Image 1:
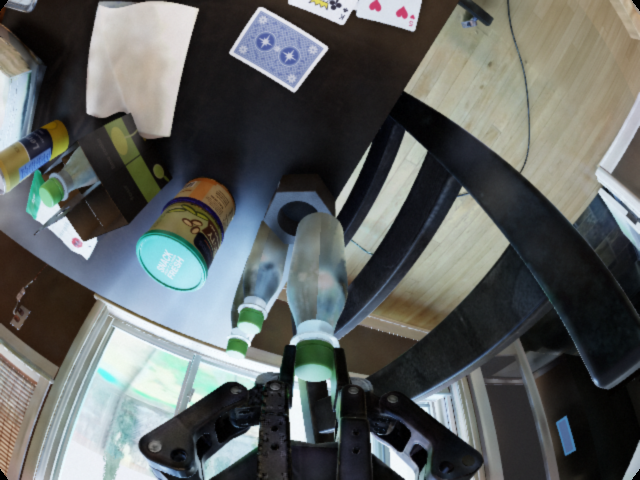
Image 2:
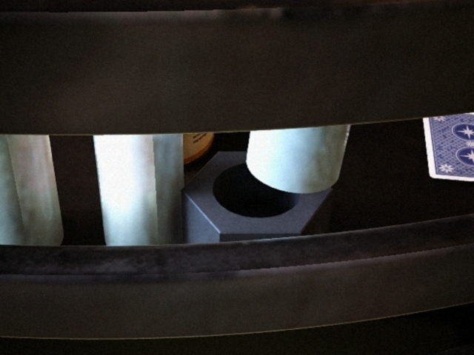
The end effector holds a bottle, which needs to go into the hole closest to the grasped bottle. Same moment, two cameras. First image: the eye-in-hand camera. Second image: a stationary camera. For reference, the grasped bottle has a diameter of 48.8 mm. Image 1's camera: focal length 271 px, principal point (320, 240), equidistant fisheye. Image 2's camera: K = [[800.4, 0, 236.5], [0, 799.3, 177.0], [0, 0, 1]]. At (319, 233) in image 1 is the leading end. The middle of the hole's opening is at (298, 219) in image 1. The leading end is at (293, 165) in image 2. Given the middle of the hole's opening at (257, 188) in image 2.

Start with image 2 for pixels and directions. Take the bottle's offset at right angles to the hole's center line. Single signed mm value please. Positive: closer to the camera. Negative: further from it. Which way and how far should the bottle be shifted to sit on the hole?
-18.8
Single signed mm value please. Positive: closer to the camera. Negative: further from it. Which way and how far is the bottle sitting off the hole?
18.8
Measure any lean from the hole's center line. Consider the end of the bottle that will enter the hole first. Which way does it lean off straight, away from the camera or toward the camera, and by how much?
Toward the camera, 3°
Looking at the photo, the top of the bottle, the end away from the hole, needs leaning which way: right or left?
left
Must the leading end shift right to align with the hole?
no
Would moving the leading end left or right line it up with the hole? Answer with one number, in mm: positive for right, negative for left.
-18.5
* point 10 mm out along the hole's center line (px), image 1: (297, 224)
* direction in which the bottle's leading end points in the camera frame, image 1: [0.02, -0.53, 0.85]
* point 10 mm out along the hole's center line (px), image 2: (257, 174)
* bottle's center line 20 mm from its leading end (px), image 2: (299, 132)
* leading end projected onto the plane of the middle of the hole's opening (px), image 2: (289, 212)
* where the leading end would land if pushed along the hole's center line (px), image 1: (320, 216)
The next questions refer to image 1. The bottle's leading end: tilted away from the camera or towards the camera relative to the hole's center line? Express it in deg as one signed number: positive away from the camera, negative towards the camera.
+6
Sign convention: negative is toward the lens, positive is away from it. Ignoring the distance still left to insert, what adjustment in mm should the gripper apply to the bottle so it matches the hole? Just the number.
8.4
